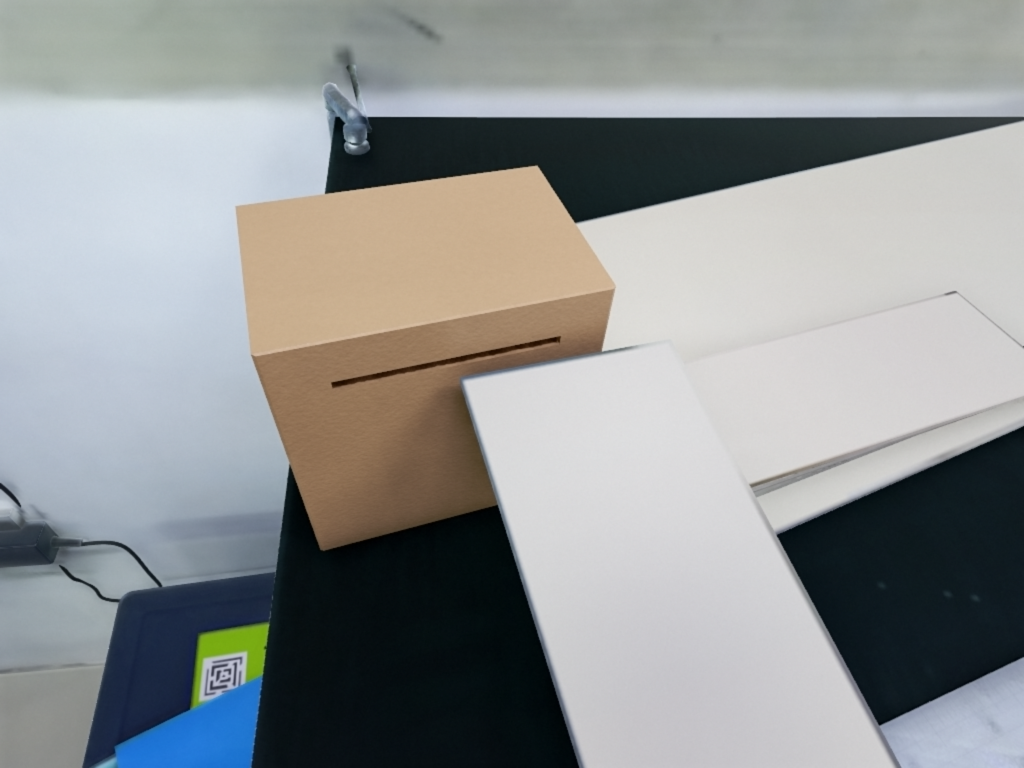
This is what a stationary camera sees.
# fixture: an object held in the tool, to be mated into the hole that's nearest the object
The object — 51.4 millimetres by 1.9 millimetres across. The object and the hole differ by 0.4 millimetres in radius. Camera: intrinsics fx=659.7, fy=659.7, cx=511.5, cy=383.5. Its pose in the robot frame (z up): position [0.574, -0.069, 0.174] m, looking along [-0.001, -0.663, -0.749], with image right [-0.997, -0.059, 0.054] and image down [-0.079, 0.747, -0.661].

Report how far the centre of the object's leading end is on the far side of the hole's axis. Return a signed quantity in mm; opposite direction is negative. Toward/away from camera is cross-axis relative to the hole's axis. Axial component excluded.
+10.7

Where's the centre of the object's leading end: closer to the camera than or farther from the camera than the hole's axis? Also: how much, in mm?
10.7 mm farther

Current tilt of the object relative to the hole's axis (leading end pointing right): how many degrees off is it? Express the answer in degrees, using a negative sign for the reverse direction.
+3.4

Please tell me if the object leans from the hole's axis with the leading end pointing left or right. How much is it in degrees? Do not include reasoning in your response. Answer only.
3.4° right

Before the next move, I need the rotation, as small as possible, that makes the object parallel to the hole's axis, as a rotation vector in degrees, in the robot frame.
[7, 3, 1]

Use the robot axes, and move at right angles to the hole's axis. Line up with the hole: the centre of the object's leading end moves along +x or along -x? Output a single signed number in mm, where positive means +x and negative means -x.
+24.8

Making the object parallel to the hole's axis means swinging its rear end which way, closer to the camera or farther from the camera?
Closer

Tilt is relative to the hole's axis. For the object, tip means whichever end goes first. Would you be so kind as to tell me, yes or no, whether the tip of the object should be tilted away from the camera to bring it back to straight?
Yes
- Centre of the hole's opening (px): (451, 362)
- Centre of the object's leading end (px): (568, 358)
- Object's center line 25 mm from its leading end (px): (607, 451)
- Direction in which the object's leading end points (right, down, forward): [-0.29, -0.80, 0.52]
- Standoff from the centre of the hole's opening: 4.2 mm
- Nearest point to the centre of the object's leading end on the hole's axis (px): (456, 375)
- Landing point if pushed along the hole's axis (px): (561, 346)
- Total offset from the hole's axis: 26.8 mm
